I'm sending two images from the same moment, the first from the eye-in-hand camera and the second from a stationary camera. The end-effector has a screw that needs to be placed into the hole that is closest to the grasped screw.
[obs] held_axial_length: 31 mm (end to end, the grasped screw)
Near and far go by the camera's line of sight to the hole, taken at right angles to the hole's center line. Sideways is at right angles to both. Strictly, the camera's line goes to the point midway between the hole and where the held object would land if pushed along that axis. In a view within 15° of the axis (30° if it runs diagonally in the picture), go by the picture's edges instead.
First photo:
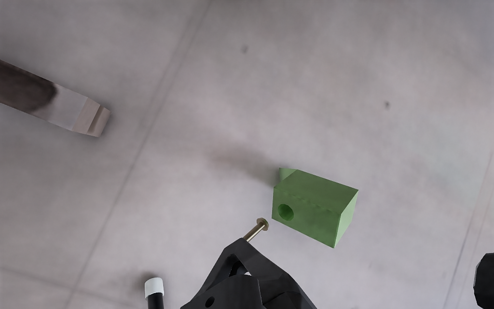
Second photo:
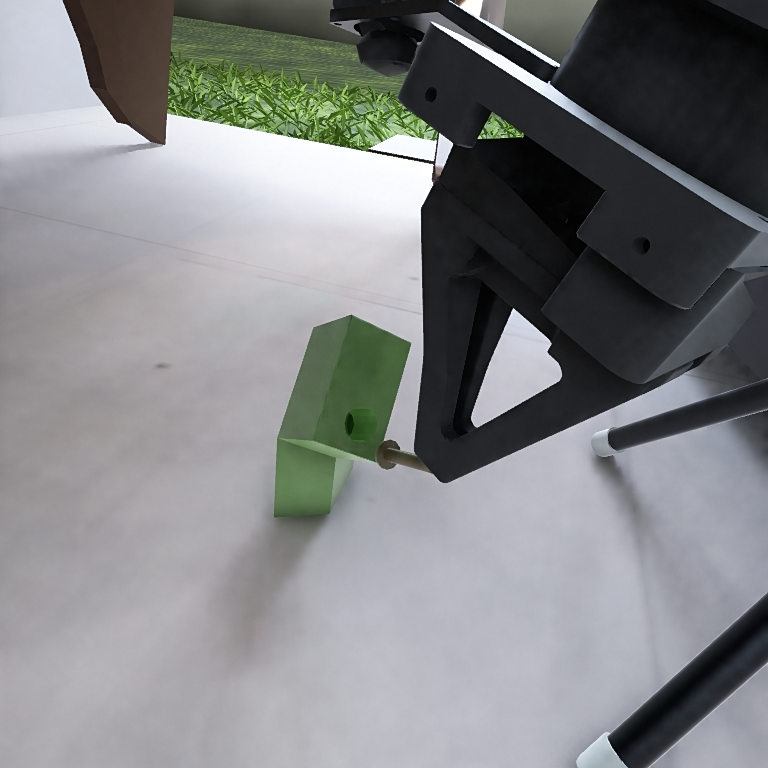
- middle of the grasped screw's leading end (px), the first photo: (264, 222)
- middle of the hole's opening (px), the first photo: (285, 212)
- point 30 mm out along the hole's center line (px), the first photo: (260, 235)
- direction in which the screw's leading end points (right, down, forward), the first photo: [0.67, -0.41, 0.62]
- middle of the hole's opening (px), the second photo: (361, 424)
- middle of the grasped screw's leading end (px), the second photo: (383, 453)
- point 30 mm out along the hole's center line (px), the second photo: (405, 424)
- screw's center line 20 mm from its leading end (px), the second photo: (420, 462)
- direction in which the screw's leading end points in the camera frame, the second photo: [-0.58, -0.05, 0.81]
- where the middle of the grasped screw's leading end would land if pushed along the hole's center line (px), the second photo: (365, 451)
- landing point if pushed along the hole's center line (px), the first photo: (274, 213)
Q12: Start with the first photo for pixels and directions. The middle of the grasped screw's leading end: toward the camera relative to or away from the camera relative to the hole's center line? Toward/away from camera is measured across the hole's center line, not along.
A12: away
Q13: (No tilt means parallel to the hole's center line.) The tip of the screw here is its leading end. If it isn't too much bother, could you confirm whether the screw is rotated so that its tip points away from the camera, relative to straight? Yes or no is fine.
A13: No
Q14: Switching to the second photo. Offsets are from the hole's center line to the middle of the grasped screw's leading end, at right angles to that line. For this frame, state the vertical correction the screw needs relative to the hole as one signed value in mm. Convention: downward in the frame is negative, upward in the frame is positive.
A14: +10 mm
